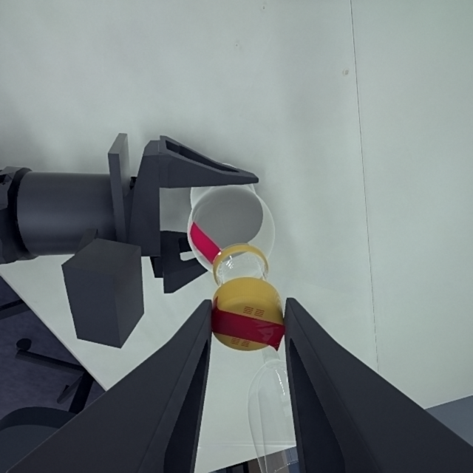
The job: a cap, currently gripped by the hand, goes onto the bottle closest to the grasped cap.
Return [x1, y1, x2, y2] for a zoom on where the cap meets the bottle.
[160, 190, 340, 370]
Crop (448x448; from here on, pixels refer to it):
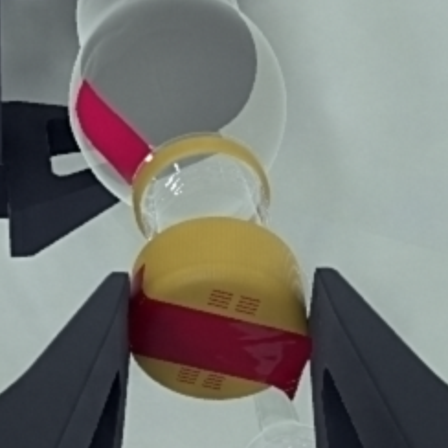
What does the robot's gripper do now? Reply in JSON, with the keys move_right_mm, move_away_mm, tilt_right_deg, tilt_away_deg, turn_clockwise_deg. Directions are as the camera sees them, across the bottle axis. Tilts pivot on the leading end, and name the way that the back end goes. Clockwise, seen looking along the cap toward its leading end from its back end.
{"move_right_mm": 1.0, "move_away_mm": 9.0, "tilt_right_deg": 8, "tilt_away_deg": 2, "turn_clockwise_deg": 0}
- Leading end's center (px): (216, 285)
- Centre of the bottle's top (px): (211, 238)
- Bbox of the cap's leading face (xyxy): [130, 216, 301, 347]
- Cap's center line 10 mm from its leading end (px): (216, 328)
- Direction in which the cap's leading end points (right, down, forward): [0.02, -0.48, 0.88]
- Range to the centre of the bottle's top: 14.9 cm
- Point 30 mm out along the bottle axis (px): (236, 349)
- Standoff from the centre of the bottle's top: 23 mm
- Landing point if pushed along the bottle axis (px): (198, 205)
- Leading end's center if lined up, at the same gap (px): (230, 320)
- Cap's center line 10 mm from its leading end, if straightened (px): (225, 328)
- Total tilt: 8 degrees
